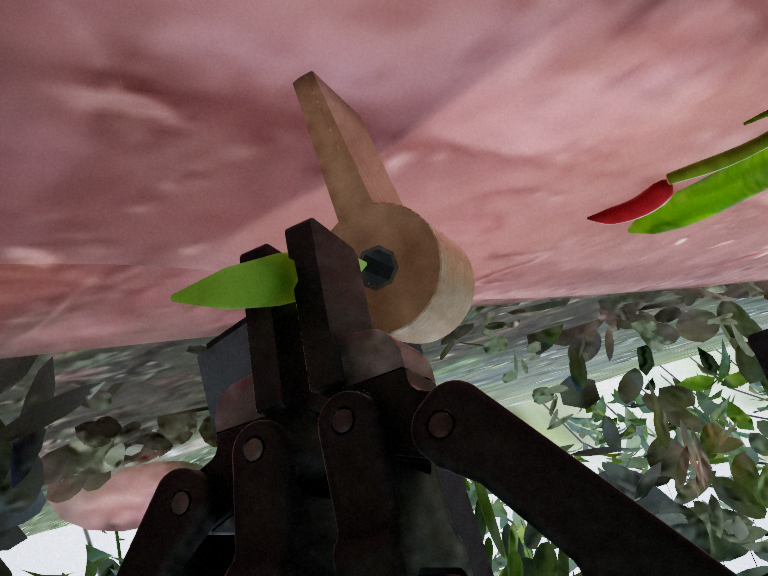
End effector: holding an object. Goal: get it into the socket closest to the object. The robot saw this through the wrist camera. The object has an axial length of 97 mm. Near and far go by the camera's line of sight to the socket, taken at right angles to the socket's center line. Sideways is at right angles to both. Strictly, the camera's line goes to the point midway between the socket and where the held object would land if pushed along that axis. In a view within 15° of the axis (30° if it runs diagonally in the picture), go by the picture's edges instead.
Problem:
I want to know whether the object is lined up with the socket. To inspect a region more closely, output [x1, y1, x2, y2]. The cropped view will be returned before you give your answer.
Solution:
[330, 220, 430, 320]
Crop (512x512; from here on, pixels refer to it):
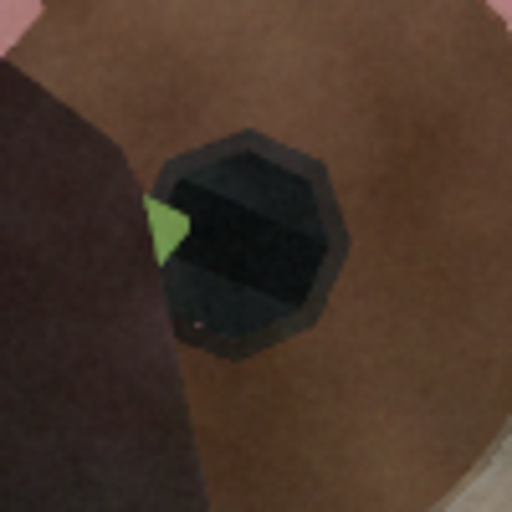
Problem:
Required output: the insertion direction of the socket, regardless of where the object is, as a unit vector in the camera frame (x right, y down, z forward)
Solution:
[0.38, 0.14, 0.92]
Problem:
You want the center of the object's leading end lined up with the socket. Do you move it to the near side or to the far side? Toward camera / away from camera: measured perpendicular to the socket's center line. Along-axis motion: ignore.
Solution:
Far side
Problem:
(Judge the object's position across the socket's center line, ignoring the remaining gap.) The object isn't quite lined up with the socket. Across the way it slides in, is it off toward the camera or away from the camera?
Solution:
toward
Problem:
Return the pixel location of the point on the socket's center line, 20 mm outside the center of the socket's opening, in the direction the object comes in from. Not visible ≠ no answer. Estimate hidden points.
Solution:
(100, 185)
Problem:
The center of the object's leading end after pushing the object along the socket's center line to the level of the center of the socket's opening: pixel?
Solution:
(259, 257)
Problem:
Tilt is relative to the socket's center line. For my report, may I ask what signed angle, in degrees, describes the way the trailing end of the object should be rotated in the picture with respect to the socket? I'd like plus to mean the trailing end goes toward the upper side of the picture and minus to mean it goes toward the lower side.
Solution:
+10°
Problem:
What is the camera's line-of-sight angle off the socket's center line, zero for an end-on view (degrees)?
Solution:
25 degrees
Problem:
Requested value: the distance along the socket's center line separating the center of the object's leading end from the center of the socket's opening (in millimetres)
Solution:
12 mm
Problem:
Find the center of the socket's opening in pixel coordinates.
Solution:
(236, 245)
